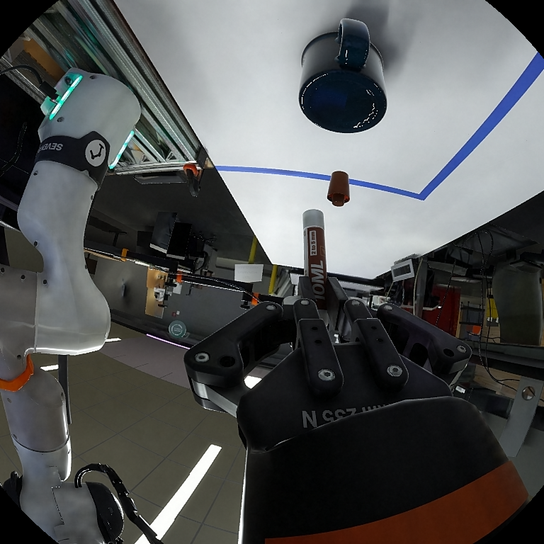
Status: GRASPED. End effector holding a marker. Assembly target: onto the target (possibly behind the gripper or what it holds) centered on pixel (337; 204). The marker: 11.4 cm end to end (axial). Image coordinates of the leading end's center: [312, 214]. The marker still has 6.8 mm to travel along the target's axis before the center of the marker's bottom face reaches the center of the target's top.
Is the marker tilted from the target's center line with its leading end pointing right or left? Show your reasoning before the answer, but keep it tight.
Leading end at [312, 214]
50 mm back along its center line: [315, 270]
If it were straight, that would be at [305, 272]
The difference has a component of 10.3 px right
At about 1.28 px/mm, that's 10.3 / 1.28 = 8.0 mm
Its back end leans asin(8.0 / 50) = 9° that way, so its leading end points left
Answer: left
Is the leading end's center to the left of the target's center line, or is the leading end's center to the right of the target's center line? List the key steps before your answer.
Leading end at [312, 214], target at [337, 204]
Gap along the axis ≈ 6.8 mm
Pushed straight on, it lands at [313, 207]
Its miss has a component of 23.6 px left
Scale that way ≈ 1.2 px/mm
Offset = 23.6 / 1.2 = 19.7 mm
Answer: left
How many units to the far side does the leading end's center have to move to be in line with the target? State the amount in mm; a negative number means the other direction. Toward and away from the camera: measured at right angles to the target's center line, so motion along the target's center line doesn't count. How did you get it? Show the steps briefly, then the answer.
Leading end at [312, 214], target at [337, 204]
Gap along the axis ≈ 6.8 mm
Pushed straight on, it lands at [313, 207]
Its miss has a component of 6.1 px to the far side
Scale that way ≈ 0.51 px/mm
Offset = 6.1 / 0.51 = 12.0 mm
Answer: -12.0
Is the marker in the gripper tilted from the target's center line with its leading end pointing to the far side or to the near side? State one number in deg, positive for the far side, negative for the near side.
10
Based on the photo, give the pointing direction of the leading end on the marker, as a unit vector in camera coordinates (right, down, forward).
[0.03, -0.95, 0.32]
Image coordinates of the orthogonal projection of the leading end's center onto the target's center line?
[337, 212]
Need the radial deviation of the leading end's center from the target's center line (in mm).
22.9 mm
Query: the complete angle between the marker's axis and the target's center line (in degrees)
13°
